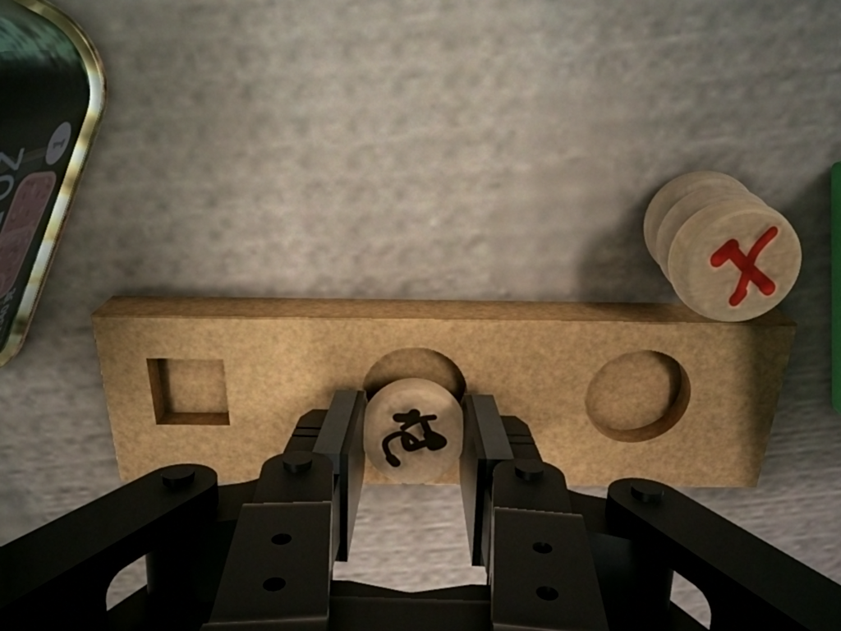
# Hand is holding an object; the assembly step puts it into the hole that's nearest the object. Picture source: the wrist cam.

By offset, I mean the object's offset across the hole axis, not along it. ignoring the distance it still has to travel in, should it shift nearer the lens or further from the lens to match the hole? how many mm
nearer the lens, 6.6 mm
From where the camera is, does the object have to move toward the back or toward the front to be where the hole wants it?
front
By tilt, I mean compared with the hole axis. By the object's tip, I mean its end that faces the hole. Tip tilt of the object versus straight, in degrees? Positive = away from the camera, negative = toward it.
+9°
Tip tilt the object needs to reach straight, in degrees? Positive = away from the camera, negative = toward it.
-9°
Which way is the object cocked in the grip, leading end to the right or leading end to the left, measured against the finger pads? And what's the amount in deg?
0°
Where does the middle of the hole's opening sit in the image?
(414, 395)
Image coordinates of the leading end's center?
(413, 422)
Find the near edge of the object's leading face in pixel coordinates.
(413, 376)
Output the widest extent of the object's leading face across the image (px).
97 px
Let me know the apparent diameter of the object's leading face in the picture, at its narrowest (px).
90 px
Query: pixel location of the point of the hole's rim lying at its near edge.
(414, 347)
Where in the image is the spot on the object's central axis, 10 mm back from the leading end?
(413, 439)
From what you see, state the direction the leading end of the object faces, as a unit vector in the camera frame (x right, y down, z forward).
[0.00, -0.24, 0.97]
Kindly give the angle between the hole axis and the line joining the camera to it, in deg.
29°
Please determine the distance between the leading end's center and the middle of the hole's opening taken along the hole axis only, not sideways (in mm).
1.7 mm
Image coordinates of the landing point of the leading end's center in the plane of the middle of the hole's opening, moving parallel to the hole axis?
(413, 418)
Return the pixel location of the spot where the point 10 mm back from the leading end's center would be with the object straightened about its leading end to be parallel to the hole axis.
(413, 445)
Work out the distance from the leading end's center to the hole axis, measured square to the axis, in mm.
6.6 mm
